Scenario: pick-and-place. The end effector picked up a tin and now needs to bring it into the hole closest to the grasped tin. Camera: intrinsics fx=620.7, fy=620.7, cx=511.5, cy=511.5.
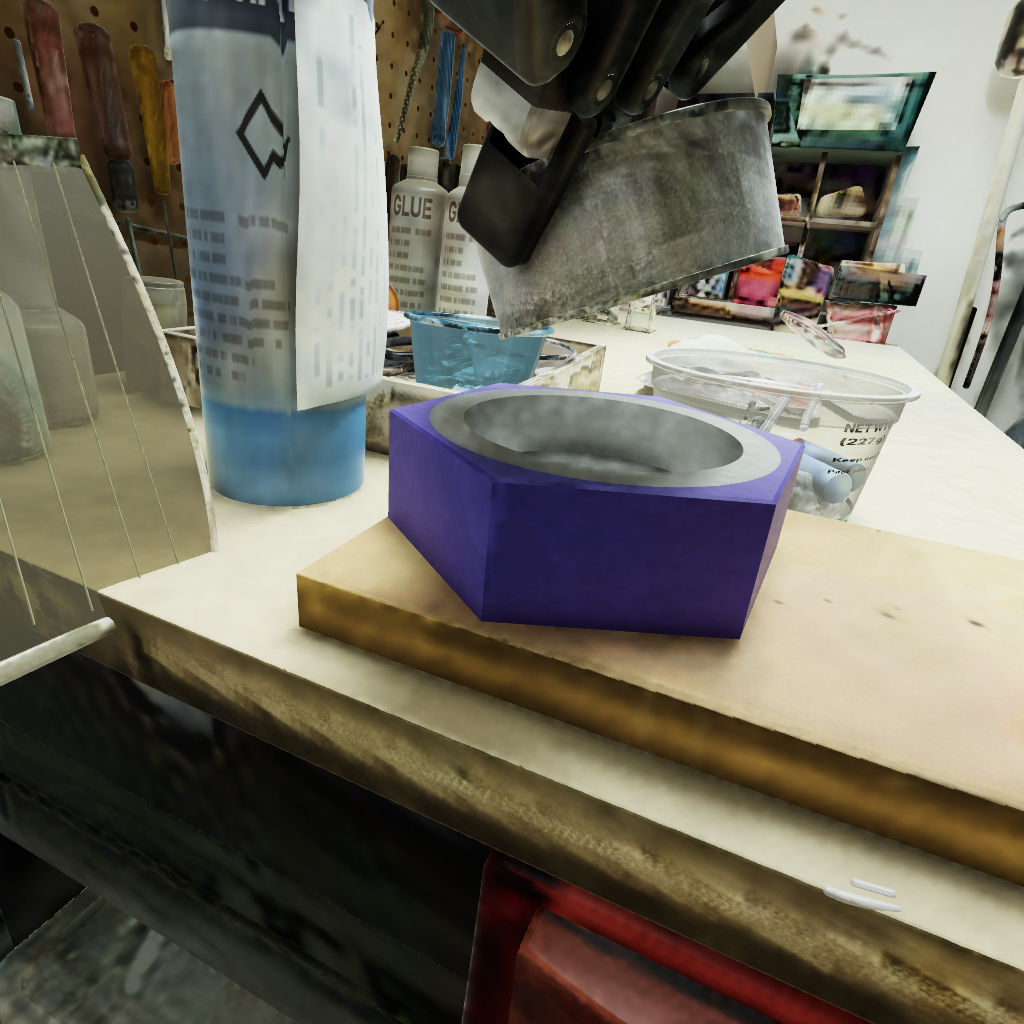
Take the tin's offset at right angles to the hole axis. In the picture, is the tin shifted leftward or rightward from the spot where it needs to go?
It's shifted rightward.

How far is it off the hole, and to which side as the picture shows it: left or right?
5 mm to the right

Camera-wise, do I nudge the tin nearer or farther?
nearer

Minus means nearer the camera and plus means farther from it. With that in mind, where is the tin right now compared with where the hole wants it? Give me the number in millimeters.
+5 mm

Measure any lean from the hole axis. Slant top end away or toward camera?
toward

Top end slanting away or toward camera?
away

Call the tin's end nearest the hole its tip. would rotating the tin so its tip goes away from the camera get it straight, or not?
yes

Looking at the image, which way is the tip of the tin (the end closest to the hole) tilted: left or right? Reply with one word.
right

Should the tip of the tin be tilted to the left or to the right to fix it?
The tip should be tilted to the left.
